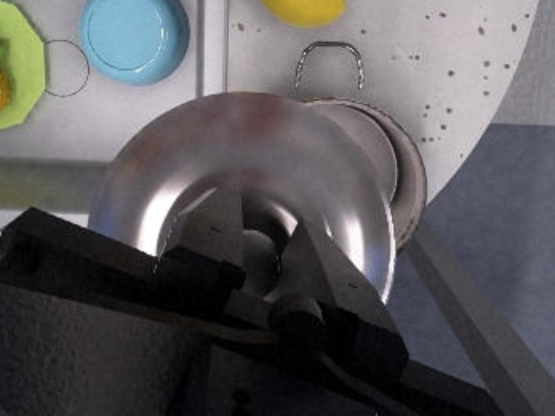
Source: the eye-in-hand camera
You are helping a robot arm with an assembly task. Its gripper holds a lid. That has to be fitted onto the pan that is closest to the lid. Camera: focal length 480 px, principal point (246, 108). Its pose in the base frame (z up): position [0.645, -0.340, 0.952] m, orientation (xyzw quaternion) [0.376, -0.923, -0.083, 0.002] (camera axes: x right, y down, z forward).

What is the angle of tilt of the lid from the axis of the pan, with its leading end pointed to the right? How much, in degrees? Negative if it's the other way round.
-8
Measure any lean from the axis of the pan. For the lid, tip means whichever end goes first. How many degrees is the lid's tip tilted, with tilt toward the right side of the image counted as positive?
-8°
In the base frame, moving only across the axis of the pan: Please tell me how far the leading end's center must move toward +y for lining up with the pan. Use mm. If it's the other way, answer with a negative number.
-16.5
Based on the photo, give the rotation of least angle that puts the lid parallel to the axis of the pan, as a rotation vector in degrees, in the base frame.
[-13, -3, 0]
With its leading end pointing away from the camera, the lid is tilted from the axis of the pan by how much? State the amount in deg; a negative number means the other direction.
11
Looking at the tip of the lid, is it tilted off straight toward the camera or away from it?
Away
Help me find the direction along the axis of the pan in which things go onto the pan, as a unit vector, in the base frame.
[0.00, 0.00, -1.00]
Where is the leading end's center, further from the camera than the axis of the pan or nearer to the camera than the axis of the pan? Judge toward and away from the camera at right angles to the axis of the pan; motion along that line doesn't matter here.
Nearer
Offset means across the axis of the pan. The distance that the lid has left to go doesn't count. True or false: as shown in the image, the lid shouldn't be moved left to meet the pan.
True
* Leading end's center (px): (243, 246)
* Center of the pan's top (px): (329, 192)
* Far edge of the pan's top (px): (339, 282)
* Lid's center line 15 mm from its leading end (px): (245, 258)
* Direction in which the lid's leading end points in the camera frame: [-0.05, 0.05, 1.00]
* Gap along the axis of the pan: 94.3 mm
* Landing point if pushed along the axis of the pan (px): (255, 165)
